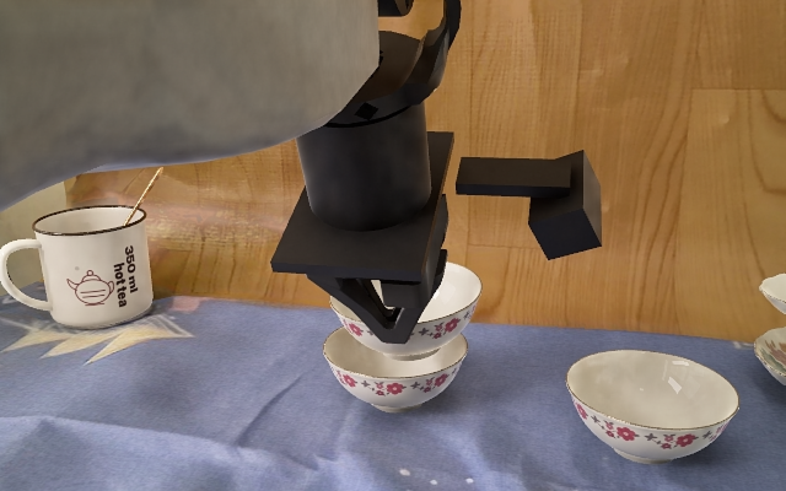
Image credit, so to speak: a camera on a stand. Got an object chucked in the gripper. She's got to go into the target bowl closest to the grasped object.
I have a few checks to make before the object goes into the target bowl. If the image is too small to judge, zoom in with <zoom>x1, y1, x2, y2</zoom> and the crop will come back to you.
<zoom>290, 190, 590, 490</zoom>
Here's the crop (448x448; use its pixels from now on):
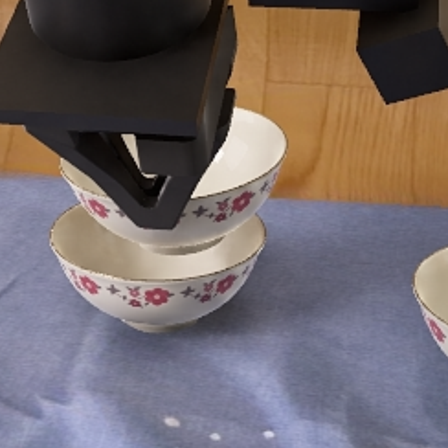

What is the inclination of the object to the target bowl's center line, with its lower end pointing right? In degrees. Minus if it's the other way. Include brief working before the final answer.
Lower end at (180, 231)
10 mm back along its center line: (178, 210)
If it were straight, that would be at (180, 209)
The difference has a component of 1.9 px left
At about 2.45 px/mm, that's 1.9 / 2.45 = 0.8 mm
Its rear end leans asin(0.8 / 10) = 5° that way, so its lower end points right
=> 5

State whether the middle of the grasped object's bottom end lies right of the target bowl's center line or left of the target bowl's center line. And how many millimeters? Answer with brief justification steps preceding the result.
Lower end at (180, 231), target bowl at (157, 230)
Gap along the axis ≈ 4.6 mm
Pushed straight in, it lands at (181, 241)
Its miss has a component of 23.1 px right
Scale that way ≈ 2.4 px/mm
Offset = 23.1 / 2.4 = 9.6 mm
=> right, 9.6 mm

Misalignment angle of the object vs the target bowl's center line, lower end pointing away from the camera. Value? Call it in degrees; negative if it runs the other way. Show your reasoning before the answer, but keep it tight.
If it were straight, the object would be seen about 65° from end-on
It's seen about 61° from end-on
Its rear end leans 65 - 61 = 4° towards the camera, so its lower end points away from the camera
=> 4

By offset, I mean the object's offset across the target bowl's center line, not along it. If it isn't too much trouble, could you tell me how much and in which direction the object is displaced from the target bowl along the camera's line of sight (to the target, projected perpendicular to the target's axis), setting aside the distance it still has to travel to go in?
11.3 mm toward the camera

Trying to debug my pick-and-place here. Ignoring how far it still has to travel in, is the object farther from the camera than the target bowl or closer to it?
Closer
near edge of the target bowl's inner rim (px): (157, 279)
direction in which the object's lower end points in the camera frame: [0.09, 0.93, 0.36]
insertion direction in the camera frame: [0.01, 0.95, 0.30]
